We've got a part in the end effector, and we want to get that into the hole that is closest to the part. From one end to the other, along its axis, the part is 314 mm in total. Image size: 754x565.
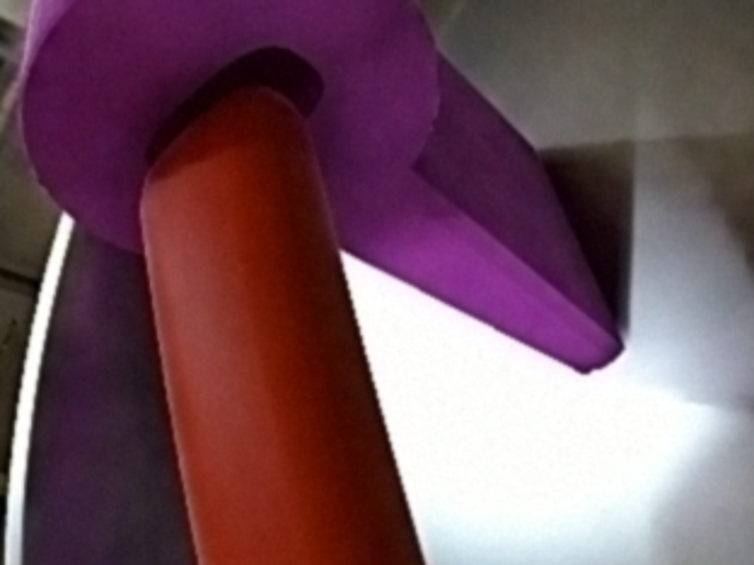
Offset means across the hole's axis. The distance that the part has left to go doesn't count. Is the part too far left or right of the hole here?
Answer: left
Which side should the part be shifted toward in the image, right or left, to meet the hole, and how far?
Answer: Right, 1.7 mm
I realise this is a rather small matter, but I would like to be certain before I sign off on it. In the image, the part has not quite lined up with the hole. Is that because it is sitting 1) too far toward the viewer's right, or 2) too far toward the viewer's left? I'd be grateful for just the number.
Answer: 2
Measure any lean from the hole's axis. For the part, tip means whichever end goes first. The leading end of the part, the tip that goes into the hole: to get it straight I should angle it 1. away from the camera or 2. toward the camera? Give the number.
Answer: 1
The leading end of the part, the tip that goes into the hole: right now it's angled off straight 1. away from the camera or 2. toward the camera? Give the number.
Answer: 2
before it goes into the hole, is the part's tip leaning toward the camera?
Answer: yes
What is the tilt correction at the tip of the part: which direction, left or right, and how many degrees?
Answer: Right, 2°
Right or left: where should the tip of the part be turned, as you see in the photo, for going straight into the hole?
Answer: right
